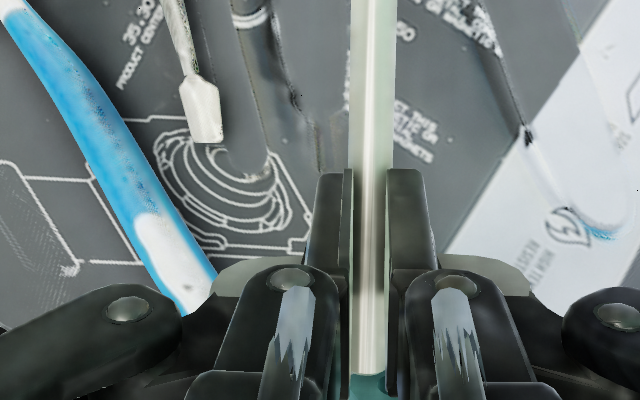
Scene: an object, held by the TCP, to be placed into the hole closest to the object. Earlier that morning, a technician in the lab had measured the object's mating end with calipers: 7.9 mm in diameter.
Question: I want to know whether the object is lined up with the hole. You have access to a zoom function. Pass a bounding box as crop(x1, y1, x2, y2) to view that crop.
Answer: crop(230, 160, 470, 400)
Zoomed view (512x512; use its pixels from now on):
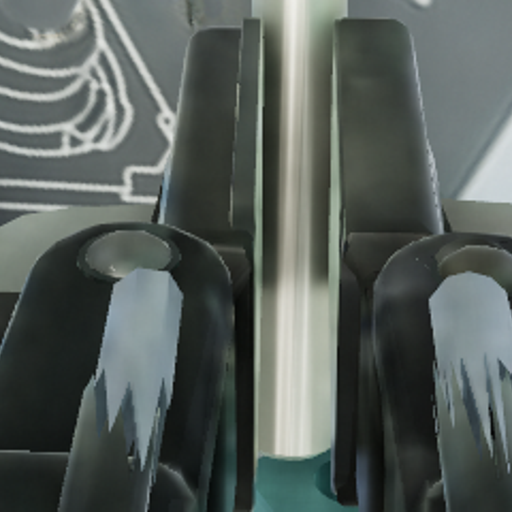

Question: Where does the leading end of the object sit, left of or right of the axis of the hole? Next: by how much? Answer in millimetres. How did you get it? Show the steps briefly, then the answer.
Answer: Leading end at (289, 446), hole at (367, 481)
Gap along the axis ≈ 4.0 mm
Pushed straight in, it lands at (288, 487)
Its miss has a component of 79.0 px left
Scale that way ≈ 11.42 px/mm
Offset = 79.0 / 11.42 = 6.9 mm
Answer: Left, 6.9 mm

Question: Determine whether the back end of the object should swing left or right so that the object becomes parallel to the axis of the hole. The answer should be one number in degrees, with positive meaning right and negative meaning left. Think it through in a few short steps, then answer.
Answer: Leading end at (289, 446)
30 mm back along its center line: (297, 106)
If it were straight, that would be at (296, 113)
The difference has a component of 0.3 px left
At about 12.06 px/mm, that's 0.3 / 12.06 = 0.0 mm
Its back end leans asin(0.0 / 30) = 0° that way
Answer: 0

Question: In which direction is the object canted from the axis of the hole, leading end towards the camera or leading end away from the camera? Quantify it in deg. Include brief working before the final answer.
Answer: If it were straight, the object would be seen about 63° from end-on
It's seen about 68° from end-on
Its back end leans 68 - 63 = 5° away from the camera, so its leading end points towards the camera
Answer: Towards, 5 deg

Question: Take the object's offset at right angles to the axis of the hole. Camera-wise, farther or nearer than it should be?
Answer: Nearer
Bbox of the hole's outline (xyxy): [313, 455, 421, 508]
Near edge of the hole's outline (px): (368, 508)
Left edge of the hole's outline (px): (313, 478)
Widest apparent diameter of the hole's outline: 108 px
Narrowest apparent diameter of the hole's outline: 53 px
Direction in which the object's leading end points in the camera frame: [-0.01, 0.99, 0.15]
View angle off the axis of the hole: 62 deg
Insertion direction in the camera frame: [0.00, 0.97, 0.25]
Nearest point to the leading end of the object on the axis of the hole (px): (368, 440)
